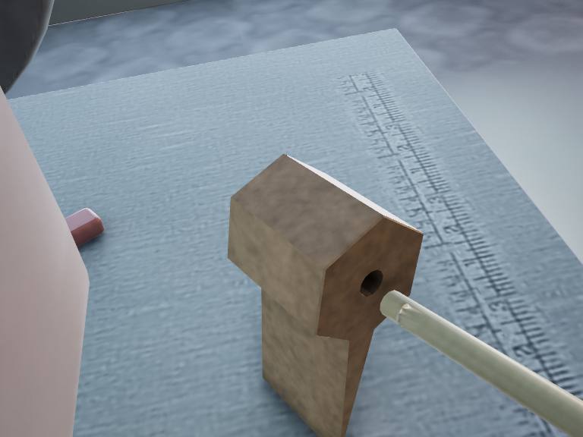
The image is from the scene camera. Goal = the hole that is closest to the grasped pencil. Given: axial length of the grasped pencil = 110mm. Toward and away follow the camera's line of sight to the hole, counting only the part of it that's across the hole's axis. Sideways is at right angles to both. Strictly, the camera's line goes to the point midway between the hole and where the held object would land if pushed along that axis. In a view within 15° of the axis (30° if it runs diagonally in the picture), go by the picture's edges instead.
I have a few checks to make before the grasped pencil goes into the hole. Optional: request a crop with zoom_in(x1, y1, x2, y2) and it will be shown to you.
zoom_in(300, 240, 490, 430)
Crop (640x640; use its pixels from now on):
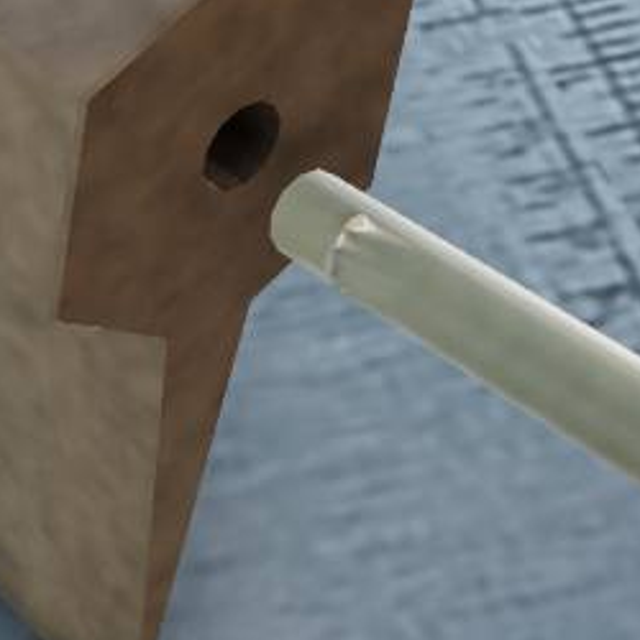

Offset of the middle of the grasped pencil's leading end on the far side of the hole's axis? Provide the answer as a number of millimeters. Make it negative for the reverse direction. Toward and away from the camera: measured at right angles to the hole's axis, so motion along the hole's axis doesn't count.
-3.9

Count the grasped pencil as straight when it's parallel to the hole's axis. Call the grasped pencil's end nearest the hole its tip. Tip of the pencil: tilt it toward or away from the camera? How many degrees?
Toward, 10°

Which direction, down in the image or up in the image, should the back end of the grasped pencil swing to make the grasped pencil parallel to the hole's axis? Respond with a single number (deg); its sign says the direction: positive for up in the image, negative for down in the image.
-4

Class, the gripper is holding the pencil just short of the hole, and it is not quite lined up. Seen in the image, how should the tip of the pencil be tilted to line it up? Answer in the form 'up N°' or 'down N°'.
up 4°
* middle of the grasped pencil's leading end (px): (306, 212)
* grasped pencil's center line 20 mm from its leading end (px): (486, 324)
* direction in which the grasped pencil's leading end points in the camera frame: [-0.54, -0.31, 0.79]
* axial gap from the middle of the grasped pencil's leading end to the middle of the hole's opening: 11.1 mm
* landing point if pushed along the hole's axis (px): (212, 143)
